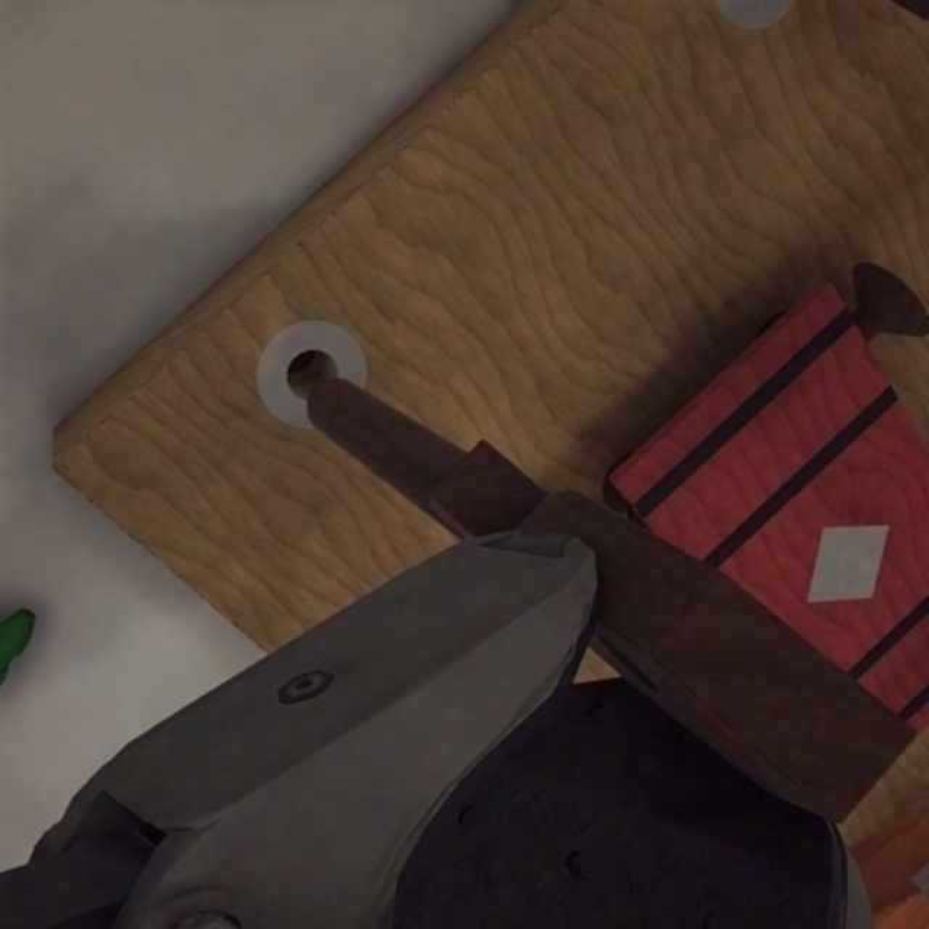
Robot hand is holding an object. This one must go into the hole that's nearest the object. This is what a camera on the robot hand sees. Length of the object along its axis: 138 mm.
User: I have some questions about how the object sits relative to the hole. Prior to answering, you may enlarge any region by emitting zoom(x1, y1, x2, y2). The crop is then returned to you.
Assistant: zoom(210, 300, 440, 530)
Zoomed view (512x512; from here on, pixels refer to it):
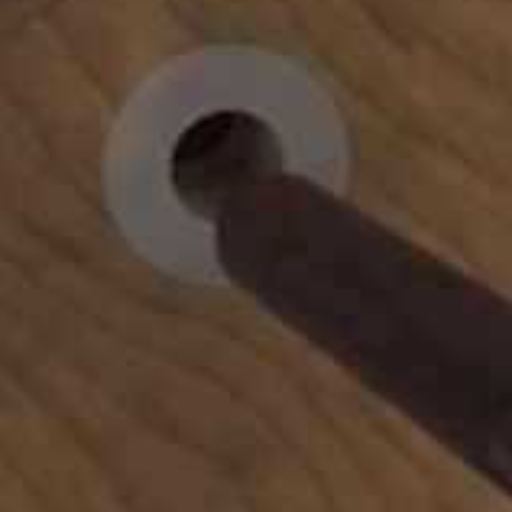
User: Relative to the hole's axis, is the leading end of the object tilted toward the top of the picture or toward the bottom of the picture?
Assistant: down
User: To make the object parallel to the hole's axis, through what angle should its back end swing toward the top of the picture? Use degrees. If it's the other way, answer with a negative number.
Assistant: -2
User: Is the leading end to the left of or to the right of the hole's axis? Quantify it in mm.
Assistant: left, 3 mm
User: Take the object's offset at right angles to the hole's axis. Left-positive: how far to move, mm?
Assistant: -3 mm
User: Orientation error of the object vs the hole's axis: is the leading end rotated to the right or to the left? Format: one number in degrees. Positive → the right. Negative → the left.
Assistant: -6
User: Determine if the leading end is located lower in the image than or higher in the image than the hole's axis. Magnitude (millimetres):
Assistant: higher, 2 mm
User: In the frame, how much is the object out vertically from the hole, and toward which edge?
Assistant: 2 mm, toward the top edge
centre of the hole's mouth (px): [228, 167]
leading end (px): [262, 226]
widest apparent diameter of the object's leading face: 111 px
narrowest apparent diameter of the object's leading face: 103 px
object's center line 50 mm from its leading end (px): [500, 388]
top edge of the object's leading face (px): [259, 171]
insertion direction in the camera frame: [-0.33, -0.32, 0.89]
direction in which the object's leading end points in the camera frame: [-0.43, -0.27, 0.86]
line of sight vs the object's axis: 23°
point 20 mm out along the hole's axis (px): [275, 223]
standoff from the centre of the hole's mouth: 28 mm
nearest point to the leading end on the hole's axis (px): [296, 248]
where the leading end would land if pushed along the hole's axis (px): [198, 147]
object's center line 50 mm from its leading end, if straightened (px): [428, 427]
